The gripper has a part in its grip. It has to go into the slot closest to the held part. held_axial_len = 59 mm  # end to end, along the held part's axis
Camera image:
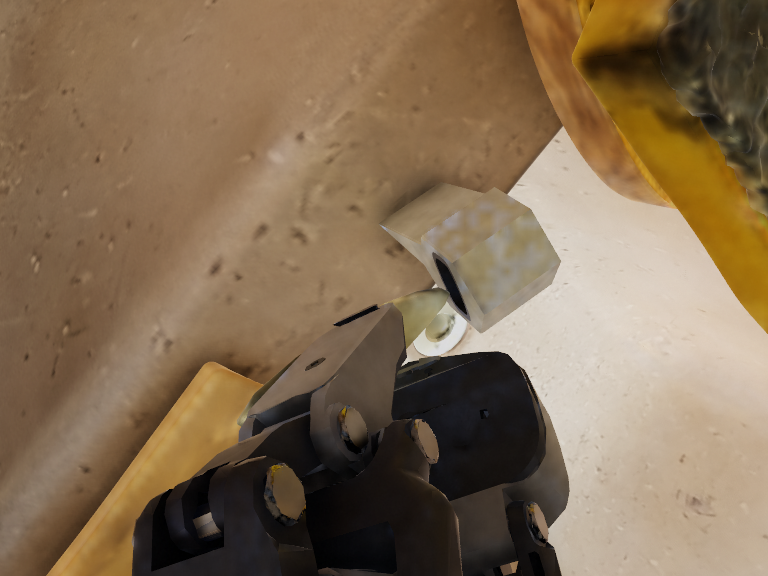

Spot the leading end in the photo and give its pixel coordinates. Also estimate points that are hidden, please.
[448, 290]

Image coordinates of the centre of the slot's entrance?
[451, 286]

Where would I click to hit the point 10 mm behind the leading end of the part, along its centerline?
[414, 313]

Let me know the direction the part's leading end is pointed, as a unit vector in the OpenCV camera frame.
[0.82, -0.55, 0.15]

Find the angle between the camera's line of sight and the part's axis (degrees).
77 deg

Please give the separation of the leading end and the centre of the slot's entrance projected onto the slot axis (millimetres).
1.8 mm

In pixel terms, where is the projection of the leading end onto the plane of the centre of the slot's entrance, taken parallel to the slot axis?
[453, 286]

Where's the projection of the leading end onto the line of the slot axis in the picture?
[445, 290]

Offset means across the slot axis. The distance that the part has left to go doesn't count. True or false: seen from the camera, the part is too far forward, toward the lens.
True

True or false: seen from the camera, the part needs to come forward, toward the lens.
False

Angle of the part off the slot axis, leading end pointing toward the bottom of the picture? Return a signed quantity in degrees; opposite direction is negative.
1

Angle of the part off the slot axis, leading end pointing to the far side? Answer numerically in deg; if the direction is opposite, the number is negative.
-1
